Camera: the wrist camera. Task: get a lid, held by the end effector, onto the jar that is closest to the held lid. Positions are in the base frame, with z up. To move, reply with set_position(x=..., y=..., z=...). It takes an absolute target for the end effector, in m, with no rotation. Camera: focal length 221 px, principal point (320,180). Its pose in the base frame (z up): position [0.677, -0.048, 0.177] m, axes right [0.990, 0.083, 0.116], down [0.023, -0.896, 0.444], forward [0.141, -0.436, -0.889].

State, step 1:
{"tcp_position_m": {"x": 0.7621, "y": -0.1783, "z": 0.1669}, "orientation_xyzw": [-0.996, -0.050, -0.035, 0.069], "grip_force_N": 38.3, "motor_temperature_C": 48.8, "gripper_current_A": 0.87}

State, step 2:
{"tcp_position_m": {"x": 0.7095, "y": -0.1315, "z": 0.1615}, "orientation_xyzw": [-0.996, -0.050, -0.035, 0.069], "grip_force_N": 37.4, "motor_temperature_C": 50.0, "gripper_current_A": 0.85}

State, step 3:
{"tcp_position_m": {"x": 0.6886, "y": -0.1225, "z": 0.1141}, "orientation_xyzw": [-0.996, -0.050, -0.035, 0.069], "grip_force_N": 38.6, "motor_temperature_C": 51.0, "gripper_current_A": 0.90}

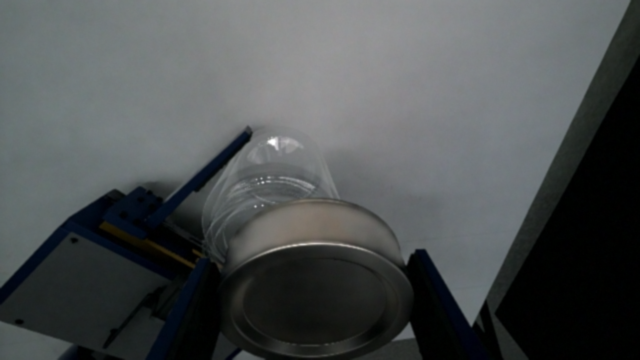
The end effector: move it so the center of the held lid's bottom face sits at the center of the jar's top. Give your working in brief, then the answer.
Now at {"x": 0.6886, "y": -0.1225, "z": 0.1141}
Move by {"x": -0.0178, "y": -0.0014, "z": -0.0064}
x: 0.6886 - 0.0178 = 0.6708
y: -0.1225 - 0.0014 = -0.1239
z: 0.1141 - 0.0064 = 0.1077
Answer: set_position(x=0.6708, y=-0.1239, z=0.1077)

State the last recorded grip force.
38.6 N

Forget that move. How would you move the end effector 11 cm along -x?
set_position(x=0.5786, y=-0.1225, z=0.1141)
